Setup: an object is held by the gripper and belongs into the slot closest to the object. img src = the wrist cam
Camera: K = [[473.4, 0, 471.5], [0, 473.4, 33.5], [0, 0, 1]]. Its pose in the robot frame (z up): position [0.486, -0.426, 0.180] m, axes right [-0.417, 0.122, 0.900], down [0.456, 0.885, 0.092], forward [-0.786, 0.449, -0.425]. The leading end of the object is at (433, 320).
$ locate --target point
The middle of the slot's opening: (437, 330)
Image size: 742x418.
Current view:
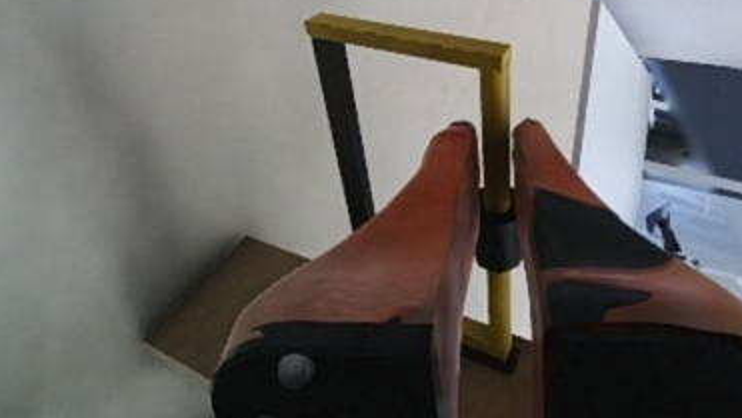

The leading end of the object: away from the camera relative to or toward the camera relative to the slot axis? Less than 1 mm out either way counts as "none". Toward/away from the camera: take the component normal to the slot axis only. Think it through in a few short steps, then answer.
Leading end at (433, 320), slot at (437, 330)
Gap along the axis ≈ 2.5 mm
Pushed straight in, it lands at (434, 324)
Its miss has a component of 7.0 px away from the camera
Scale that way ≈ 2.82 px/mm
Offset = 7.0 / 2.82 = 2.5 mm
Answer: away

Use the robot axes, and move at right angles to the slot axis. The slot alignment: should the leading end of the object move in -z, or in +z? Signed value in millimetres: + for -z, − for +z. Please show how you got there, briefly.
Move right ≈ 0.3 mm, along [-0.68, 0.00, 0.73]
Move away from the camera ≈ -2.5 mm, along [-0.73, 0.00, -0.68]
z: 0.3 × 0.73 + -2.5 × -0.68 = 1.9 mm
Answer: -1.9

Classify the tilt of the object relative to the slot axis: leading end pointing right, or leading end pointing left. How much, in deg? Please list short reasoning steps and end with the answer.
Leading end at (433, 320)
50 mm back along its center line: (420, 213)
If it were straight, that would be at (406, 215)
The difference has a component of 14.2 px right
At about 3.49 px/mm, that's 14.2 / 3.49 = 4.1 mm
Its tail end leans asin(4.1 / 50) = 5° that way, so its leading end points left
Answer: left, 5 degrees

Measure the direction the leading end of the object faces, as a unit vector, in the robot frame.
[0.04, 1.00, -0.07]

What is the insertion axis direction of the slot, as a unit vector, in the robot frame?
[0.00, 1.00, 0.00]
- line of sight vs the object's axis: 33 degrees
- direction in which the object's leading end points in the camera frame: [0.04, 0.89, 0.45]
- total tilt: 5 degrees
